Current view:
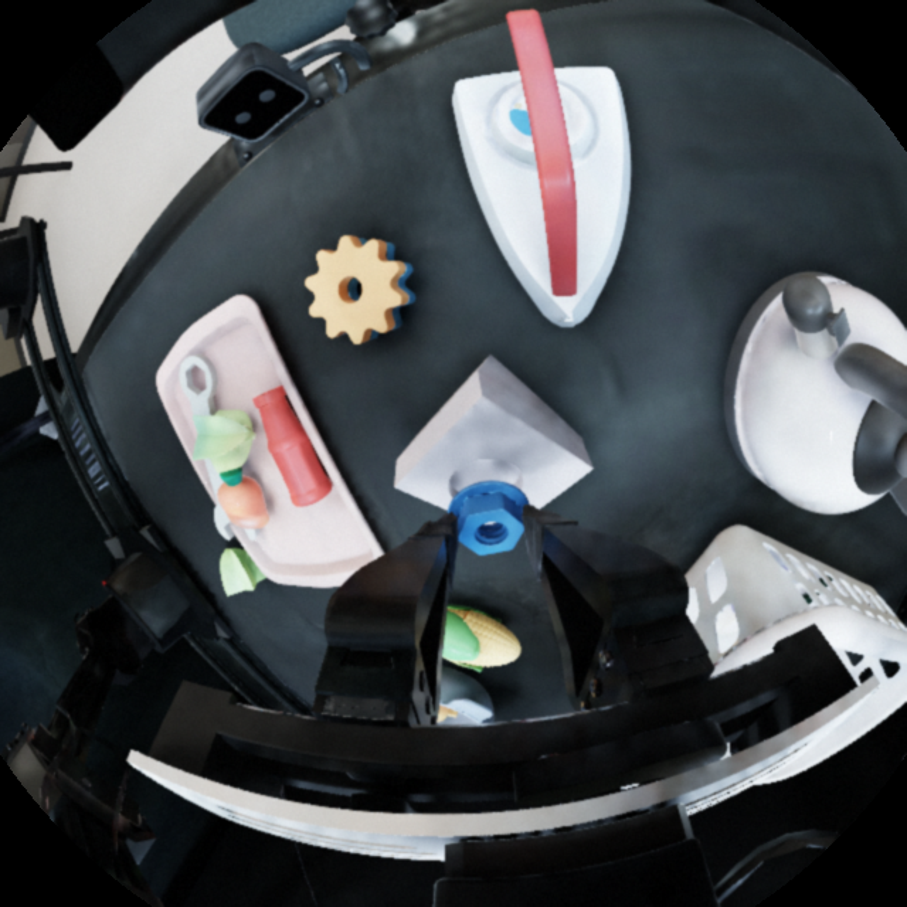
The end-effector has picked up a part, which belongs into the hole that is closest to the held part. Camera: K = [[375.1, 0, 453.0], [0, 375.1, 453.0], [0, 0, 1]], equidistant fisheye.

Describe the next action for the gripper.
Tilt the part's rear end 10° further from the camera, pivoting on its leading end. Shift the part 8 mm further from the camera. Then slide it straight in.
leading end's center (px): (488, 512)
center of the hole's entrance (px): (486, 485)
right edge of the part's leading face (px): (529, 506)
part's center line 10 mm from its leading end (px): (490, 529)
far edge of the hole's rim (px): (489, 508)
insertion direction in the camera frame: [-0.05, -0.70, 0.72]
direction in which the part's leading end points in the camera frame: [-0.01, -0.56, 0.83]
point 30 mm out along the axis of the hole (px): (493, 539)
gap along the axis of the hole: 21 mm
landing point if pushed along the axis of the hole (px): (483, 474)
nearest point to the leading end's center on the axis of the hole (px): (491, 522)
